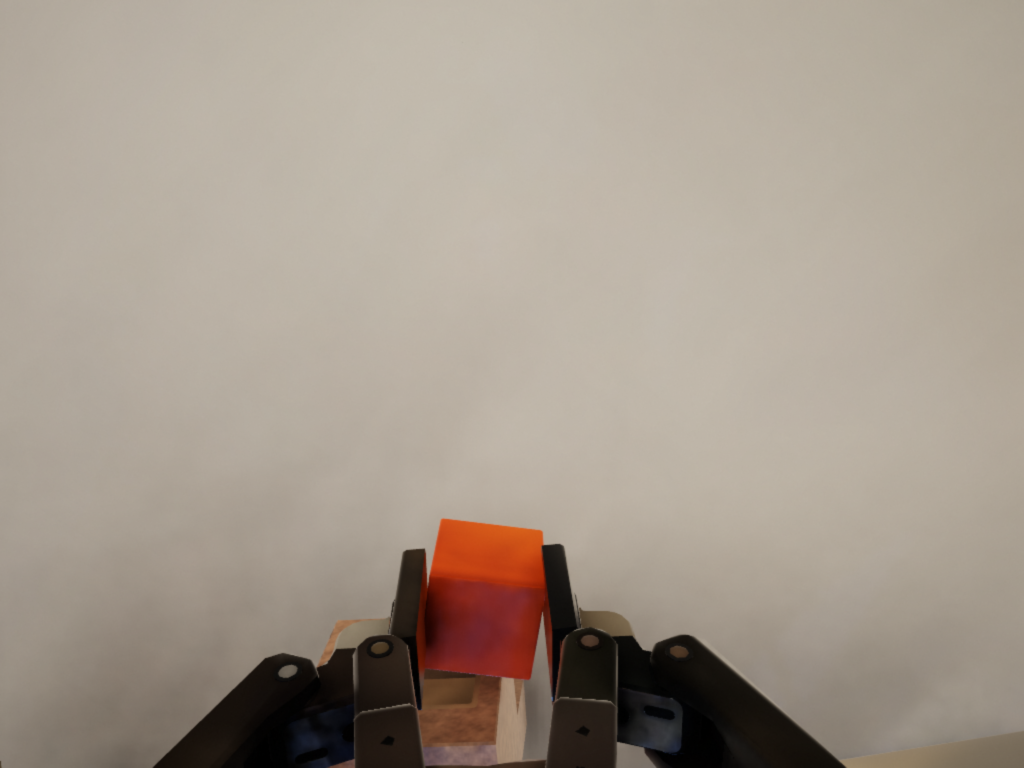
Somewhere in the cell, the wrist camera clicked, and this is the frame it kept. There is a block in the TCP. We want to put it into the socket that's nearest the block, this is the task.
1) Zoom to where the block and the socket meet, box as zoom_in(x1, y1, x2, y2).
zoom_in(380, 388, 760, 768)
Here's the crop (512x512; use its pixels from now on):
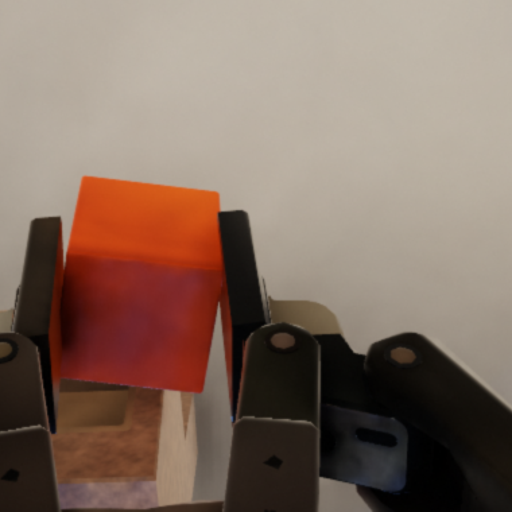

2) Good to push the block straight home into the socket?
Not yet. Tilt the block's tail end 12° left and 3° farther from the camera, pivoting on its leading end. Roll it 2° clockwise, as seen from its tail end. Move the block 16.4 mm left and 10.7 mm farther from the camera. Then guide it straight in.

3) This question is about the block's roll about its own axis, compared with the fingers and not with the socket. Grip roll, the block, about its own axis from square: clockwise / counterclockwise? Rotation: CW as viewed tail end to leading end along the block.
clockwise

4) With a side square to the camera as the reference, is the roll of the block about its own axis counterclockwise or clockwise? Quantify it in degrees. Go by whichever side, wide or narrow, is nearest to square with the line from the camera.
2° counterclockwise

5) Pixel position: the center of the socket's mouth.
[59, 376]

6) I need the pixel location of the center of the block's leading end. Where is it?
[131, 338]

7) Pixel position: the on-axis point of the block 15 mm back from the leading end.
[140, 278]

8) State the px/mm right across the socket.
4.6

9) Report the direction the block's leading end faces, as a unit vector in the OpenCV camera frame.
[-0.13, 0.94, 0.32]

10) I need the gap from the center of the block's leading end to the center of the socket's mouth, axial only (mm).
14.3

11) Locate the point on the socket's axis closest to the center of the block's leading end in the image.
[51, 321]

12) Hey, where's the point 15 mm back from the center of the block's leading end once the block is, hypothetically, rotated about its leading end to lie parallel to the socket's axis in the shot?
[124, 277]

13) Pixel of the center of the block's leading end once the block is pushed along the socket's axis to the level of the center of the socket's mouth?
[137, 395]
